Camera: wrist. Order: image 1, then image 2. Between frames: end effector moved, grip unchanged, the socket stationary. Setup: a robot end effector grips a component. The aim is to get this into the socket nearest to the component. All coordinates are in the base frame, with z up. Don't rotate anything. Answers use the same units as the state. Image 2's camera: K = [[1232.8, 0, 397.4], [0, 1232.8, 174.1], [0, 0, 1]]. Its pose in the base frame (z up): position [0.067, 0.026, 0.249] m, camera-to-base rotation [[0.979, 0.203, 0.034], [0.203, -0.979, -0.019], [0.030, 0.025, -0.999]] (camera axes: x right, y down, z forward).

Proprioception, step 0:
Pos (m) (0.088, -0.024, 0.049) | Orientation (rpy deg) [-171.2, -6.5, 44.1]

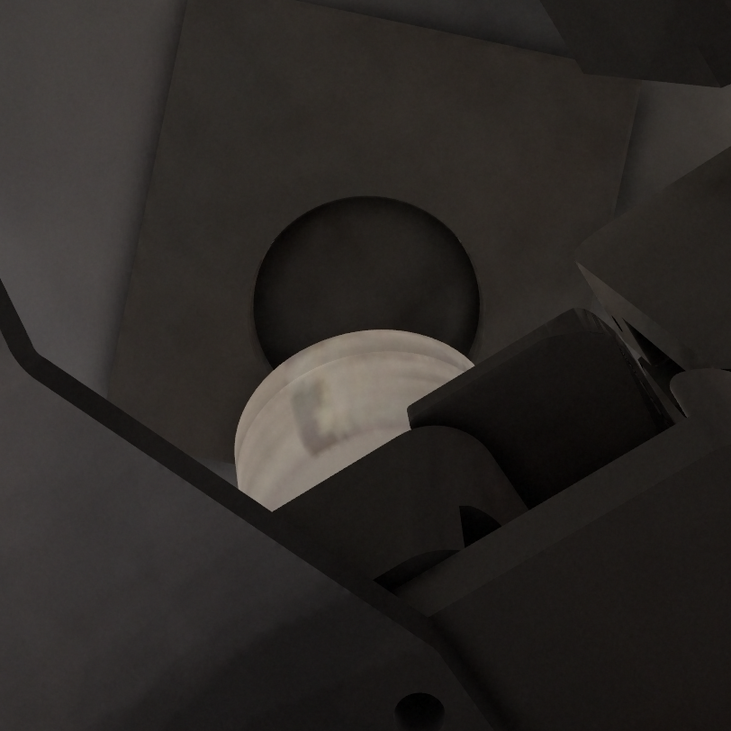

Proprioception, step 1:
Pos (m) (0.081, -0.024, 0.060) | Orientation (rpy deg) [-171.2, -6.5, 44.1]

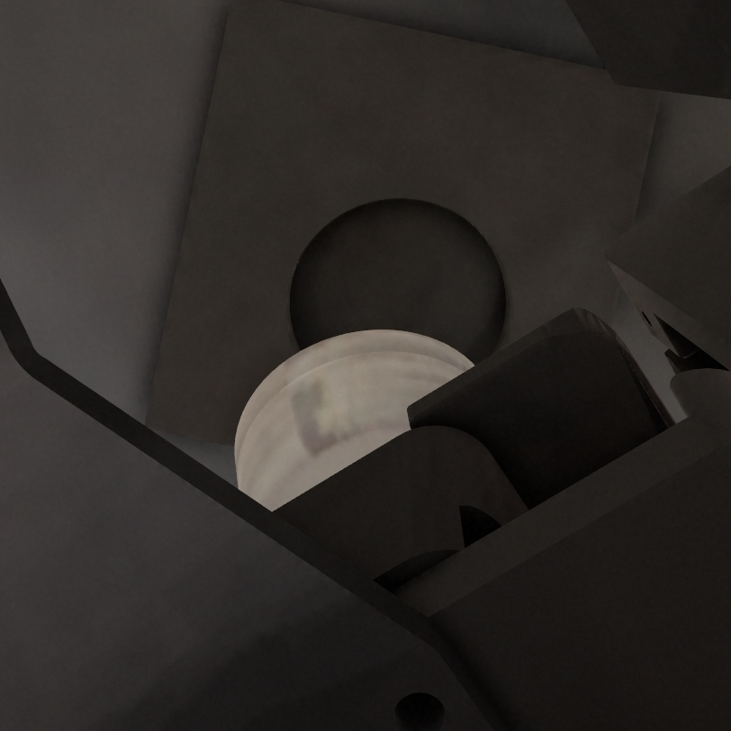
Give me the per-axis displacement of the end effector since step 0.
(-0.007, 0.000, 0.011)
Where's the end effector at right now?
(0.081, -0.024, 0.060)
